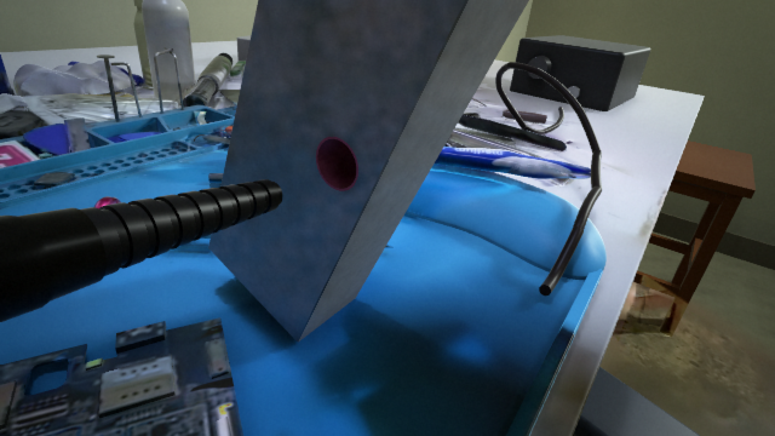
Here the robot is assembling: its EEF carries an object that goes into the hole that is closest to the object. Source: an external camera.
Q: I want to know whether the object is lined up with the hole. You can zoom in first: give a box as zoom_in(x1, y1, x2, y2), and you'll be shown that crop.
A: zoom_in(160, 80, 390, 310)
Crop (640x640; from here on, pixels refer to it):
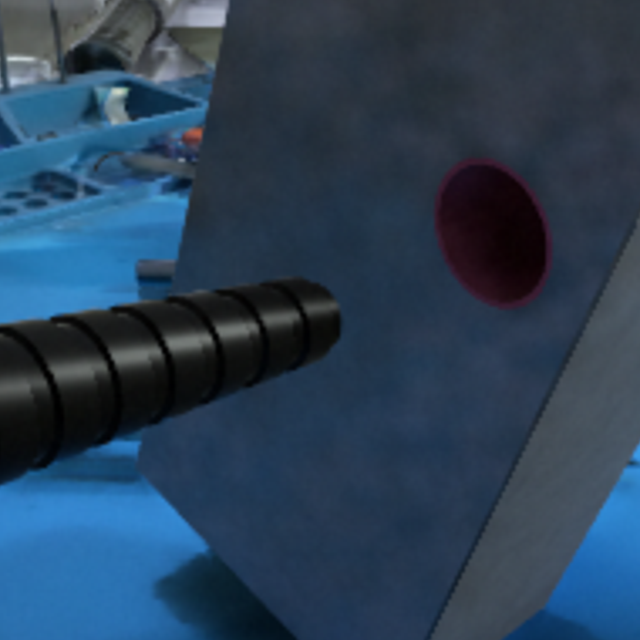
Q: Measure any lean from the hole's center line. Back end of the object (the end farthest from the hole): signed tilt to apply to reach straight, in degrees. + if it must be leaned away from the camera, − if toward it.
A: 7°
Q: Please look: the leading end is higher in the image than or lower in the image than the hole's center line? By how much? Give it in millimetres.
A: Lower, 1 mm
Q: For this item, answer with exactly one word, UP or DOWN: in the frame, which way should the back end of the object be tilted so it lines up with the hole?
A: DOWN
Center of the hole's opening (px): [491, 234]
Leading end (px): [317, 315]
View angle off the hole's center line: 45 deg
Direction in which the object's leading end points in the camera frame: [0.50, -0.24, 0.83]
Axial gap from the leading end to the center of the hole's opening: 19 mm
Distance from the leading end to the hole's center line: 2 mm
